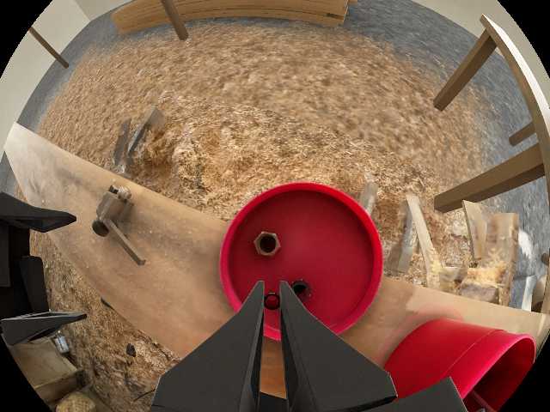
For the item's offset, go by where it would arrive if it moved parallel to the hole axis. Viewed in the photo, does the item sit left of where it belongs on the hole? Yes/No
Yes
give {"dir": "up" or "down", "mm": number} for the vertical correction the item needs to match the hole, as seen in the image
{"dir": "down", "mm": 1.7}
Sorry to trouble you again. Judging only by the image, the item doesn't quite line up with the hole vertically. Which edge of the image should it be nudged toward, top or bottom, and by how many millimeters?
Bottom, 1.7 mm
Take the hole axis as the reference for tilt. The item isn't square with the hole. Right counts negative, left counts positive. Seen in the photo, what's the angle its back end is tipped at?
-6°
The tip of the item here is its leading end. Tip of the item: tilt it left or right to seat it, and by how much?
Right by 6°
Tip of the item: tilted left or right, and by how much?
Left by 6°
